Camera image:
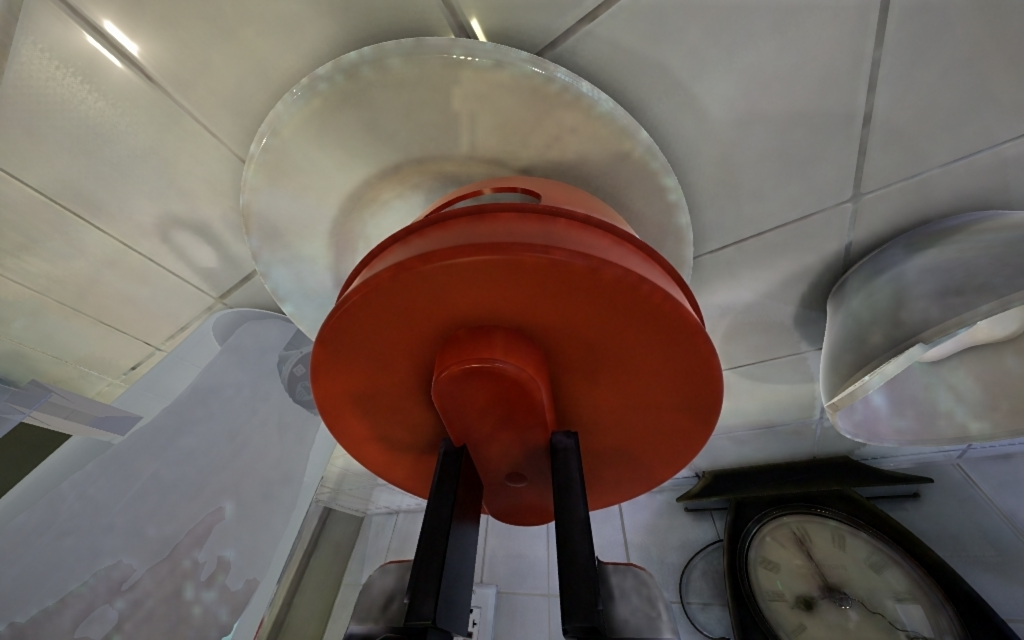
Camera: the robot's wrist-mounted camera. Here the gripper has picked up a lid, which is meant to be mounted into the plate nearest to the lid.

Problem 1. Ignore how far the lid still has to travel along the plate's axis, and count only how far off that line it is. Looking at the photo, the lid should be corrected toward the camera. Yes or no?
No
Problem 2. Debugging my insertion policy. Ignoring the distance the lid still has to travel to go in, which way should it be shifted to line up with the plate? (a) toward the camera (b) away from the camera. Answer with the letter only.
b
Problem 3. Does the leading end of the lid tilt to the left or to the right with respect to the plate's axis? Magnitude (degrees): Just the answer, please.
right, 1°
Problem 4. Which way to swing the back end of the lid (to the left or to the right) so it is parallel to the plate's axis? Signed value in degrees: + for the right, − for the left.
1
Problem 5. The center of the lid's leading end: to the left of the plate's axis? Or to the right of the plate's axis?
right
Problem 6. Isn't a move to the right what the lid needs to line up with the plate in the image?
No
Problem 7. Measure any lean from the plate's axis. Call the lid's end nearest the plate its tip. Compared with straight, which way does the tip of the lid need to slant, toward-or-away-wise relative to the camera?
Toward the camera
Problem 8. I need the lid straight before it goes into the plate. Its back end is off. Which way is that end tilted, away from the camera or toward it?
Toward the camera.
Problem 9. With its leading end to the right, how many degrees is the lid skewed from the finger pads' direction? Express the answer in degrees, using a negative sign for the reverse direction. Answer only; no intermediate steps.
1
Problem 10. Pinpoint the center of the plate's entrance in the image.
[471, 309]
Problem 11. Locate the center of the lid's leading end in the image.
[518, 315]
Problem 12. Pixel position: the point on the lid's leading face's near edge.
[548, 179]
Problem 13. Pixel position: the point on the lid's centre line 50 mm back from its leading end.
[512, 402]
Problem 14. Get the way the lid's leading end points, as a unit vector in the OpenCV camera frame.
[0.05, -0.58, 0.81]
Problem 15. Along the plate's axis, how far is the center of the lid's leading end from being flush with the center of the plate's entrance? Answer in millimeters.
13.9 mm
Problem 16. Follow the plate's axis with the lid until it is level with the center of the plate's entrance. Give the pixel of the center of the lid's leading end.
[519, 295]
